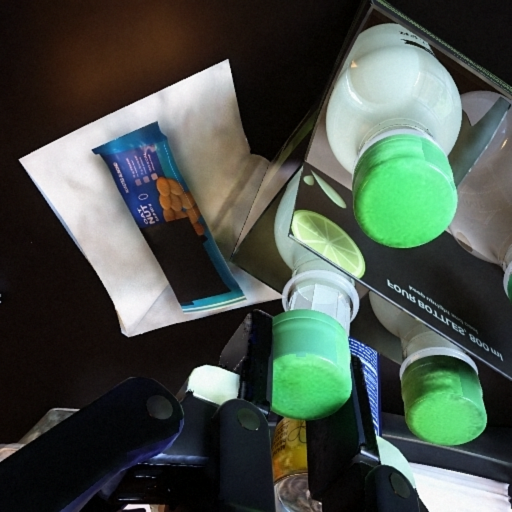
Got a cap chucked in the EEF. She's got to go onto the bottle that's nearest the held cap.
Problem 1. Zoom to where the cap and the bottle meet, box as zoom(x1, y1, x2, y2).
zoom(190, 230, 370, 410)
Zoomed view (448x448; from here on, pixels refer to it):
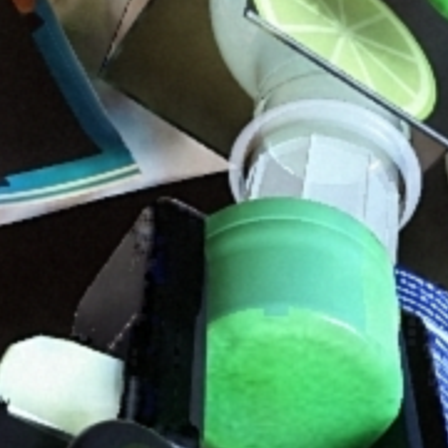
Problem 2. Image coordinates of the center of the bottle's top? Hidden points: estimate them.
[311, 264]
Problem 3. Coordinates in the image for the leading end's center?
[281, 284]
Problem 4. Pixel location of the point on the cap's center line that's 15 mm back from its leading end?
[281, 381]
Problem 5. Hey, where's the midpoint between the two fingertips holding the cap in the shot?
[245, 310]
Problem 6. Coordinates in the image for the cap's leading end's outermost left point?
[170, 273]
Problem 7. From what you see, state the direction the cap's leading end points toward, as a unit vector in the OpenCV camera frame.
[0.08, -0.53, 0.84]
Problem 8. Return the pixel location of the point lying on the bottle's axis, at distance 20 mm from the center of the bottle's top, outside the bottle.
[294, 382]
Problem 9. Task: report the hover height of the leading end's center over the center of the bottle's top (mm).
11.0 mm
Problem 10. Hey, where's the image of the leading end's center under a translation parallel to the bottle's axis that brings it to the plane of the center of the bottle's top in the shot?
[291, 223]
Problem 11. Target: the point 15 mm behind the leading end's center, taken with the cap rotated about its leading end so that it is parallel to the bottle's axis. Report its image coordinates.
[265, 380]
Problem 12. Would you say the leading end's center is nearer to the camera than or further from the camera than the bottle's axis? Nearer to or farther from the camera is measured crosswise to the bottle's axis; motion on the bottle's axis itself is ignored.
nearer
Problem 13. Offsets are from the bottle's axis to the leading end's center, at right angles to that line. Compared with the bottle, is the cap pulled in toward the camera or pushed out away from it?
Pulled in
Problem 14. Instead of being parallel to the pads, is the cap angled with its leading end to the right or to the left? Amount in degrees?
right, 0.1°
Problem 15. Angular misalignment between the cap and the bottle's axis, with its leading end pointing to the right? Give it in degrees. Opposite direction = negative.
-6.6
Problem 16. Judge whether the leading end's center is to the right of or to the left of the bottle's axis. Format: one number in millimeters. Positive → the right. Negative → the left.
-3.2
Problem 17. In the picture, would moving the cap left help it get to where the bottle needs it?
No
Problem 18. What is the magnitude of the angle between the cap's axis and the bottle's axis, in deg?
6.6°
